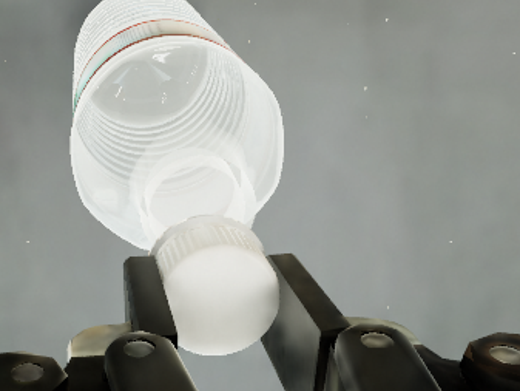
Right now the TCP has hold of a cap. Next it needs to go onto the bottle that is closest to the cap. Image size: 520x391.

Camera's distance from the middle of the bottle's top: 17.7 cm
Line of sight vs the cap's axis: 27°

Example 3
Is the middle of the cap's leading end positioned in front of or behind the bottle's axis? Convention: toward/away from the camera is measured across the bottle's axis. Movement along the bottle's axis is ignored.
Behind

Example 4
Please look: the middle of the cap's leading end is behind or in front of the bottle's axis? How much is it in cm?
Behind, 1.0 cm

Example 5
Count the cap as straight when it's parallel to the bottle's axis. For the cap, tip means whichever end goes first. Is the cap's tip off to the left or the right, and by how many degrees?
The left, 4°

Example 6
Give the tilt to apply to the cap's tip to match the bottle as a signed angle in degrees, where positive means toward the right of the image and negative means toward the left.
+4°
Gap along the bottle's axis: 0.9 cm

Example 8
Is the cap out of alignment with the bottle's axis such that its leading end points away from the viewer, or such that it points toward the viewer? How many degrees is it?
Away, 1°
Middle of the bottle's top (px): (196, 211)
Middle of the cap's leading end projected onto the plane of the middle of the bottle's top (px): (199, 253)
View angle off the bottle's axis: 23°
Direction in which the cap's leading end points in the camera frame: [-0.04, -0.40, 0.91]
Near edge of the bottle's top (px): (182, 167)

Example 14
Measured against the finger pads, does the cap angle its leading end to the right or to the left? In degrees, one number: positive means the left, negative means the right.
1
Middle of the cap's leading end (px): (204, 271)
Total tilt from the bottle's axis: 4°
